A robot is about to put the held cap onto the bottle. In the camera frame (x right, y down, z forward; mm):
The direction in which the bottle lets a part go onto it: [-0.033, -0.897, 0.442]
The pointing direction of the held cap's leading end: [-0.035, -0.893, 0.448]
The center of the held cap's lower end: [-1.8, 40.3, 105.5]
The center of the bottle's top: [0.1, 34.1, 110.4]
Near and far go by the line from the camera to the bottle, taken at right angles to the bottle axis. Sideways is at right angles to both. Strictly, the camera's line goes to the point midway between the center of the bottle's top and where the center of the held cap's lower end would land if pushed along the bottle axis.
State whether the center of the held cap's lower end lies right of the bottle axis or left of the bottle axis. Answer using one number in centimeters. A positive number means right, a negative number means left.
-0.2

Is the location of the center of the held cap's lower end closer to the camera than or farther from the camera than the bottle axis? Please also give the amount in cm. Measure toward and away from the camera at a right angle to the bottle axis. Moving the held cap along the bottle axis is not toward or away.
Closer, 0.2 cm

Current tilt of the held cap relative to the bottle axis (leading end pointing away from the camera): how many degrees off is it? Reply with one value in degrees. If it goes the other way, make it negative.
0

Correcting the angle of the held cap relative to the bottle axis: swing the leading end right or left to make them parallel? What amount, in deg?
0°
